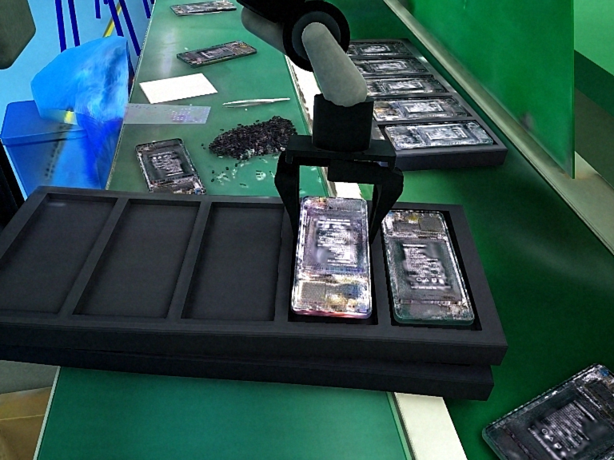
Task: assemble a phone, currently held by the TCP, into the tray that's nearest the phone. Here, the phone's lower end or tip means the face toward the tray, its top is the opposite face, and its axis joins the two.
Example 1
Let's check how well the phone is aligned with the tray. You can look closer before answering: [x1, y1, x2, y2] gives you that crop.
[230, 130, 470, 370]
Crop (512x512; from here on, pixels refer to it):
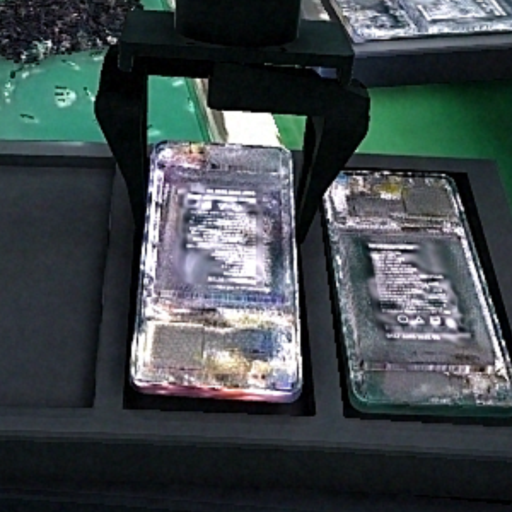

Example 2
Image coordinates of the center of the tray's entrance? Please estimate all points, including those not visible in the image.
(217, 271)

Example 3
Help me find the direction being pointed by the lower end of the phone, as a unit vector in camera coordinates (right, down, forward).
[-0.03, 0.73, 0.68]

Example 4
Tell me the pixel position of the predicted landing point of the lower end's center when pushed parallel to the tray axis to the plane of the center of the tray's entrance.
(217, 271)

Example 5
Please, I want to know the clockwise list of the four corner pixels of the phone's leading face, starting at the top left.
(152, 148), (290, 156), (302, 405), (127, 394)

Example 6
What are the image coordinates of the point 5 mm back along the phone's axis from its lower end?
(219, 254)

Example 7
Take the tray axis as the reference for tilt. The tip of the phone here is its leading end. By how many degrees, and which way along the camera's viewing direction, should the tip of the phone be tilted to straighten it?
3° toward the camera

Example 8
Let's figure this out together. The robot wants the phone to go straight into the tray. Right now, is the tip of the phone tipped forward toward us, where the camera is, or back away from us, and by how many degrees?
Back away from us, 3 degrees.

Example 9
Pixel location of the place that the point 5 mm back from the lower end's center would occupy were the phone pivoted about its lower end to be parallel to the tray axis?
(219, 254)

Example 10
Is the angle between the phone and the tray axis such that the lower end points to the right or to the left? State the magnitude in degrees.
0°

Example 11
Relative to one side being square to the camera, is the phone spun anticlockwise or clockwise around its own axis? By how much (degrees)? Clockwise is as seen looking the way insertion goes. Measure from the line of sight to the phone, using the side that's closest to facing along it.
anticlockwise, 3°

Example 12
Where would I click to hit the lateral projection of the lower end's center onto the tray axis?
(218, 261)

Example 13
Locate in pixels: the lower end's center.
(218, 261)

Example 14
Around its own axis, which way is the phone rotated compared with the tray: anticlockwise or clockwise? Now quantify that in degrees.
clockwise, 1°

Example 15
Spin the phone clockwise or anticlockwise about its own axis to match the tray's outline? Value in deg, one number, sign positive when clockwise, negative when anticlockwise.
-1

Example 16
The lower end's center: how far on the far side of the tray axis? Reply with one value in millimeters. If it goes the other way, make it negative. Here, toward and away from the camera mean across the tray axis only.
0

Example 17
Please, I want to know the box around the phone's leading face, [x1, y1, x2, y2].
[127, 148, 302, 405]

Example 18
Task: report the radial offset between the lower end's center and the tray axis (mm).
0 mm
